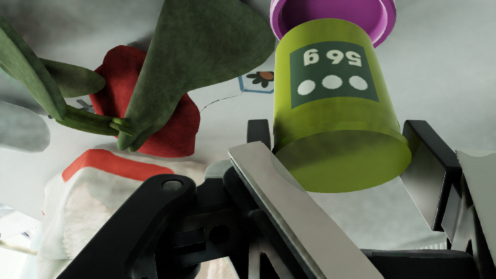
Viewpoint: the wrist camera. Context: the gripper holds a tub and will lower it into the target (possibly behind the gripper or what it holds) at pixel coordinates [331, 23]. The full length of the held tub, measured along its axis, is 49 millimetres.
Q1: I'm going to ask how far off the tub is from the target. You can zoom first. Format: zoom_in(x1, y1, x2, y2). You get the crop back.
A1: zoom_in(200, 0, 430, 230)
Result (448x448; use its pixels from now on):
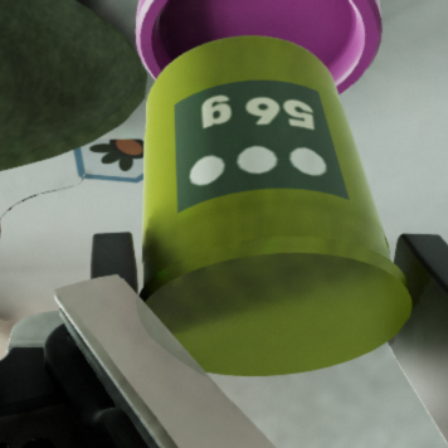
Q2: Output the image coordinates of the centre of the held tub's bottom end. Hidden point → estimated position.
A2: [239, 99]
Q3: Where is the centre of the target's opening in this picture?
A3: [256, 45]
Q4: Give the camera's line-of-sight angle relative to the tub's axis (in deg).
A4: 50°
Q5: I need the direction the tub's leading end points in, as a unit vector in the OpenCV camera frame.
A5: [0.00, -0.87, 0.50]
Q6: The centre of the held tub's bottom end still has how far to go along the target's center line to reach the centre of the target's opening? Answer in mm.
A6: 15.3 mm
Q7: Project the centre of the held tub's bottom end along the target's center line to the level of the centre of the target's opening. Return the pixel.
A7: [242, 41]
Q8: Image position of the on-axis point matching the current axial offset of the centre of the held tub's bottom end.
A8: [253, 103]
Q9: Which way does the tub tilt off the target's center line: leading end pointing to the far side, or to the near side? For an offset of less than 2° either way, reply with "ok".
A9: ok
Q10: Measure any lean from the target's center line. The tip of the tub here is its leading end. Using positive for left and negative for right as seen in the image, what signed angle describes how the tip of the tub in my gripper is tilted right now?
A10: 6°
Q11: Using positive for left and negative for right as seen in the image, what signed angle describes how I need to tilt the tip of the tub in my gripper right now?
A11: -6°
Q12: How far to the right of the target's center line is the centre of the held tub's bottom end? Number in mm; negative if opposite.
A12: -2.9
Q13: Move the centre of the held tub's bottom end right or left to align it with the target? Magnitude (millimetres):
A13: Right, 2.9 mm
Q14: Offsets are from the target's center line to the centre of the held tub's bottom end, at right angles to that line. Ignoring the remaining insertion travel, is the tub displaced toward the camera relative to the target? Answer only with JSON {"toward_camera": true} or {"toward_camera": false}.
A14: {"toward_camera": true}
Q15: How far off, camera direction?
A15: 1.2 mm too close to the camera.
